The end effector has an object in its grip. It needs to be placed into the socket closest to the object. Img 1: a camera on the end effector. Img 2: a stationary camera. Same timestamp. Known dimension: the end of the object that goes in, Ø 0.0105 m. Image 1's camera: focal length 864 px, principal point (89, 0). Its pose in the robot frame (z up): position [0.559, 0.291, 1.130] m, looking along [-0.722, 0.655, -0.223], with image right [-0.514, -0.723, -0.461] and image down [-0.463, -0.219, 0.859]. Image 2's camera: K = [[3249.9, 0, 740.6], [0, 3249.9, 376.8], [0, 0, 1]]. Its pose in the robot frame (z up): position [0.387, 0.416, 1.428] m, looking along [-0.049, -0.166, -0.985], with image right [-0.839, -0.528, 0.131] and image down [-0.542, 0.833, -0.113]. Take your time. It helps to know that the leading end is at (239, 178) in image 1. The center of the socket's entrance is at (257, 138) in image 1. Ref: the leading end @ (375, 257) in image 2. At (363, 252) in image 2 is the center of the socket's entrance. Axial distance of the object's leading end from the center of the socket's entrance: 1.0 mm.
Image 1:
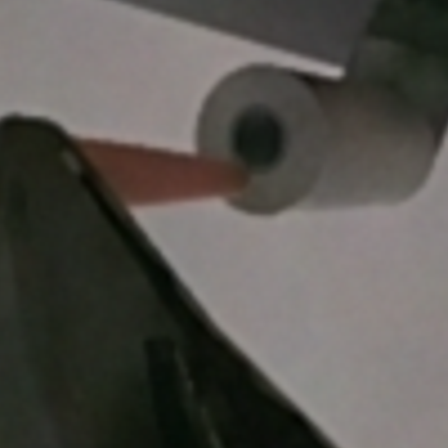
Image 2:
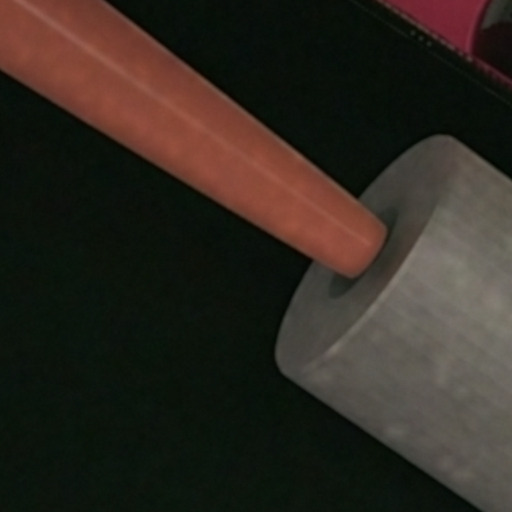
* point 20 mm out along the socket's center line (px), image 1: (201, 135)
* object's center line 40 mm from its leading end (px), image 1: (109, 175)
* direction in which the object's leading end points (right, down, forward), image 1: [0.64, 0.17, 0.75]
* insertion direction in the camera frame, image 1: [0.64, 0.15, 0.76]
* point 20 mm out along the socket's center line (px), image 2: (202, 137)
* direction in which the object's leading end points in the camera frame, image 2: [0.76, 0.54, 0.36]
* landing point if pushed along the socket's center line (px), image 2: (383, 263)
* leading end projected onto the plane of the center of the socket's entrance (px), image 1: (241, 178)
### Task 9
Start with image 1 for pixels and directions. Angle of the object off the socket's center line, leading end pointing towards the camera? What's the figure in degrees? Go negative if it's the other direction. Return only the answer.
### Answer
0
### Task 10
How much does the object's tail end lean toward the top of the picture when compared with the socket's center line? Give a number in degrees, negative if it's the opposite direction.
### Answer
1
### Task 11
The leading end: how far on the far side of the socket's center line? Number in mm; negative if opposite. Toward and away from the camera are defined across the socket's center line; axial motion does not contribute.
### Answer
3.5
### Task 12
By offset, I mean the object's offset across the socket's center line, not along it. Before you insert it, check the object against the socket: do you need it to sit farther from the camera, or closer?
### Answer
Closer
